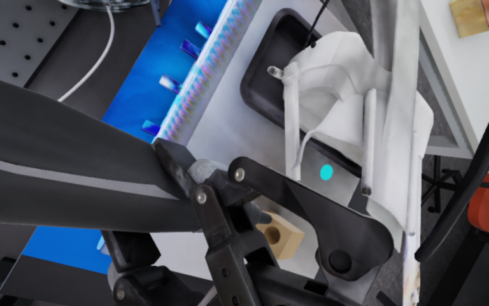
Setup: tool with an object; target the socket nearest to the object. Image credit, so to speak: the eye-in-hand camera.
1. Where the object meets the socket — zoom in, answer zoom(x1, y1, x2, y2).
zoom(210, 180, 310, 280)
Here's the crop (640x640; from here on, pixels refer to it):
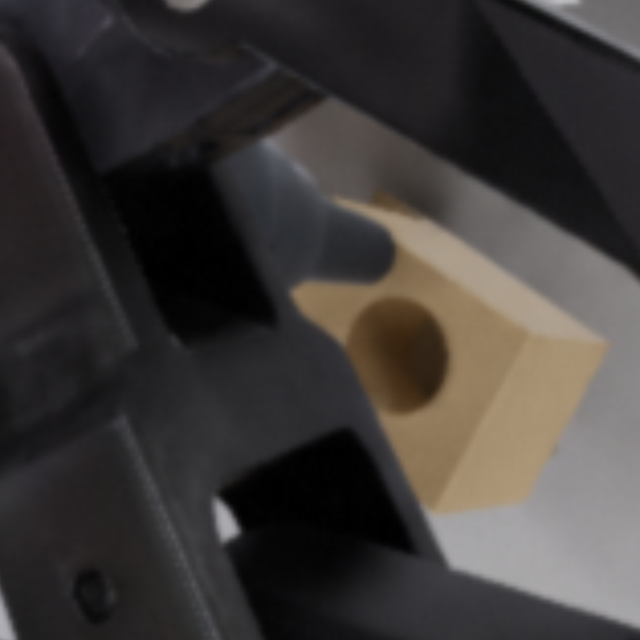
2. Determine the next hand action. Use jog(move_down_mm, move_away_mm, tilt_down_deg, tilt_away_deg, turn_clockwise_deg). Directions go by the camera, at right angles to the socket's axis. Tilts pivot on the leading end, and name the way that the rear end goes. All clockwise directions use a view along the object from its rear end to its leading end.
jog(14.9, 0.4, 1, -4, 0)
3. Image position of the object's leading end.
(367, 252)
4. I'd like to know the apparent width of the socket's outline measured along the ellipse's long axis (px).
119 px
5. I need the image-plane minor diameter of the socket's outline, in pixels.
102 px
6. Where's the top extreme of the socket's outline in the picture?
(401, 296)
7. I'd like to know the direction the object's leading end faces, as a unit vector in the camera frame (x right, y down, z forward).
[0.56, 0.34, 0.76]
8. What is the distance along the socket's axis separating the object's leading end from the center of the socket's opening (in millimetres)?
15.7 mm
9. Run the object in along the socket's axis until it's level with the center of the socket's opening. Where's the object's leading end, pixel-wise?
(406, 260)
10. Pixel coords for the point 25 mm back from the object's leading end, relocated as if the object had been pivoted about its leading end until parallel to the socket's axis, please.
(294, 237)
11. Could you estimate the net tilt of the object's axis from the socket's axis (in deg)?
5 degrees
